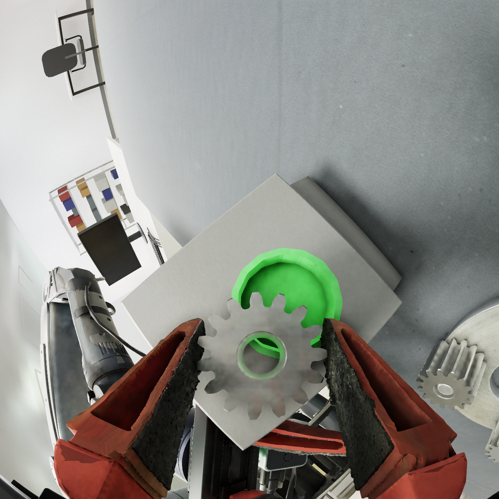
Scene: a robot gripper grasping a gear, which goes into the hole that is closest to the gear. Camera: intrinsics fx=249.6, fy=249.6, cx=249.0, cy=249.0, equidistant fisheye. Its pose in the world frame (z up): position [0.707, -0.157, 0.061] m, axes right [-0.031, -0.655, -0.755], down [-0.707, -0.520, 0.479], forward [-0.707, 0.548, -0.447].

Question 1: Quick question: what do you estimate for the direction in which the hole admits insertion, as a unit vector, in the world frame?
[-0.88, 0.35, -0.32]

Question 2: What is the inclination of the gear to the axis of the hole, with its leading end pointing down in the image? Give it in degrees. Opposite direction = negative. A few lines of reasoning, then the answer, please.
Leading end at x=261, y=355
20 mm back along its center line: x=261, y=355
If it were straight, that would be at x=261, y=364
The difference has a component of 8.2 px up in the image
At about 2.9 px/mm, that's 8.2 / 2.9 = 2.8 mm
Its back end leans asin(2.8 / 20) = 8° that way, so its leading end points down in the image
Final answer: 8

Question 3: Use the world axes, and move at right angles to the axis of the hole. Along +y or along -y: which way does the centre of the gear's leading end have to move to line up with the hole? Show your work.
Move right ≈ 11.6 mm, along [0.00, -0.67, -0.74]
Move down in the image ≈ -22.2 mm, along [-0.48, -0.65, 0.59]
y: 11.6 × -0.67 + -22.2 × -0.65 = 6.7 mm
Final answer: +y

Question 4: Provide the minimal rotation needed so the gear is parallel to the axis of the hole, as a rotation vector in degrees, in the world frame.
[0, -5, -6]

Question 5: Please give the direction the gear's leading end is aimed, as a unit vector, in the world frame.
[-0.94, 0.25, -0.24]

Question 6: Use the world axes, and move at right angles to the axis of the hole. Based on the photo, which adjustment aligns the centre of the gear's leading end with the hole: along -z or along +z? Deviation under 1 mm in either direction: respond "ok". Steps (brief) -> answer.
Move right ≈ 11.6 mm, along [0.00, -0.67, -0.74]
Move down in the image ≈ -22.2 mm, along [-0.48, -0.65, 0.59]
z: 11.6 × -0.74 + -22.2 × 0.59 = -21.7 mm
Final answer: -z

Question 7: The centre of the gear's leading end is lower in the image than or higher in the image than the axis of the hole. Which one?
Lower

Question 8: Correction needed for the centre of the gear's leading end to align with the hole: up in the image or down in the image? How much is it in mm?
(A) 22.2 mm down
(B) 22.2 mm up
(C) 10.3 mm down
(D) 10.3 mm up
B

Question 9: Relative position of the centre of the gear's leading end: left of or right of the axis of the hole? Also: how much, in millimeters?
Left, 11.6 mm
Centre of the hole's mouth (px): x=287, y=302
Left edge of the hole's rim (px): x=237, y=303
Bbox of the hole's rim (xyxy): [238, 254, 336, 352]
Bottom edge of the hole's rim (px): x=288, y=352
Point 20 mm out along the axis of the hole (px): x=294, y=298
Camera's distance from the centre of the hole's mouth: 10.9 cm
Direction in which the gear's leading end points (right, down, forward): [0.05, 0.41, 0.91]

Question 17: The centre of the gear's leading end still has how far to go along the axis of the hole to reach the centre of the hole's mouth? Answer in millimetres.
Can't tell exactly when looking along the axis: probably 0 to 8 mm. A look from the side would settle it.
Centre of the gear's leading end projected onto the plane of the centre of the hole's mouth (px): x=261, y=354
